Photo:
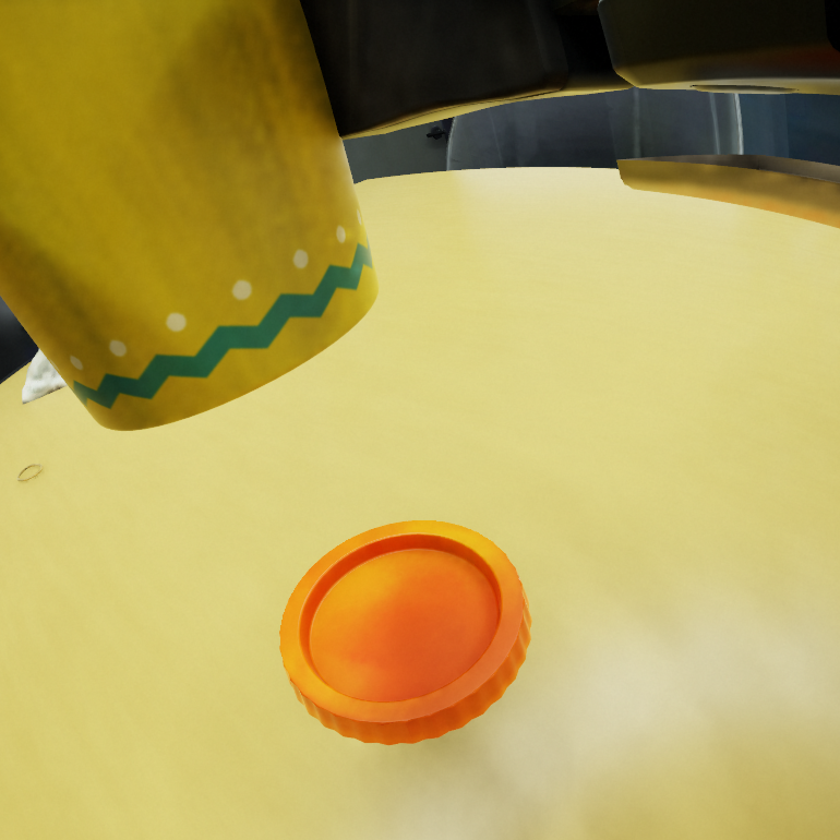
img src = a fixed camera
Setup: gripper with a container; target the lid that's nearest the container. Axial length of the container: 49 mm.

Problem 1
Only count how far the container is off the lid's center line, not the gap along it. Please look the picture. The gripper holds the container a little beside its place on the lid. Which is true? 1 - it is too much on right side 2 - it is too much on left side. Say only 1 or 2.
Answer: 2
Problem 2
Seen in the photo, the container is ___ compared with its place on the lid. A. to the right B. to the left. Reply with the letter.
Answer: B
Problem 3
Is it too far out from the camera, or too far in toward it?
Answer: Too far in toward the camera, 7 mm.
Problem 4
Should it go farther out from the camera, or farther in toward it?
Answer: Farther out from the camera, 7 mm.
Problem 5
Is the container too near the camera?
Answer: Yes
